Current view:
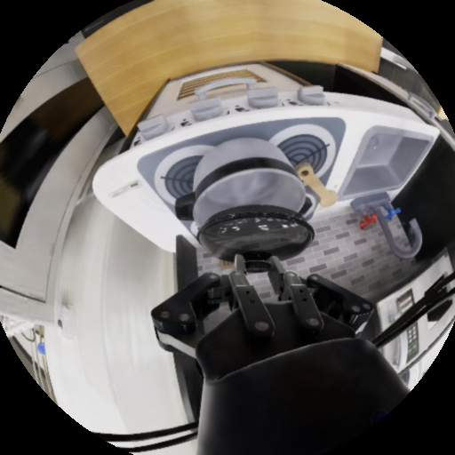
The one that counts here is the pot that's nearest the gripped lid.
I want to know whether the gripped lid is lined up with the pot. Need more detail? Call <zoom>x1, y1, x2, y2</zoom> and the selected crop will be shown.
<zoom>140, 120, 360, 340</zoom>
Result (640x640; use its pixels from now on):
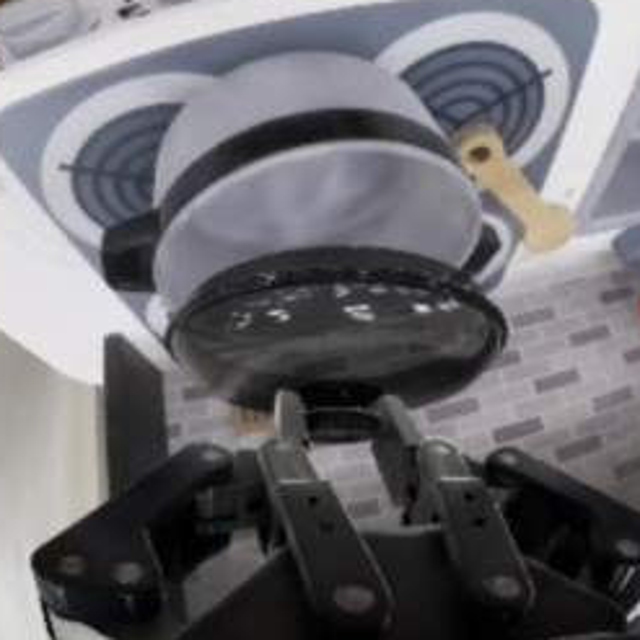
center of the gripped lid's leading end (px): (336, 330)
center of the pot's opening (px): (324, 269)
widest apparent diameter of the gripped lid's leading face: 305 px
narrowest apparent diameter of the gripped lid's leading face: 133 px
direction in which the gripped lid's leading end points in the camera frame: [0.05, -0.90, 0.44]
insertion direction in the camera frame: [-0.14, -0.87, 0.47]
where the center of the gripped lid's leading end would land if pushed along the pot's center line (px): (323, 279)
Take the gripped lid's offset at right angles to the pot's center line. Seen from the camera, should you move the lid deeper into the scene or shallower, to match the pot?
Shallower
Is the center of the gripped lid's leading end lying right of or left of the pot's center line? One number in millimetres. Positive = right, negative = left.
-1.3
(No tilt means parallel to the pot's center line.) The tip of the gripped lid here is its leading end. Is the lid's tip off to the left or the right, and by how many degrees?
The right, 11°
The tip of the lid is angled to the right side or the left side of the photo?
It is angled to the right side.
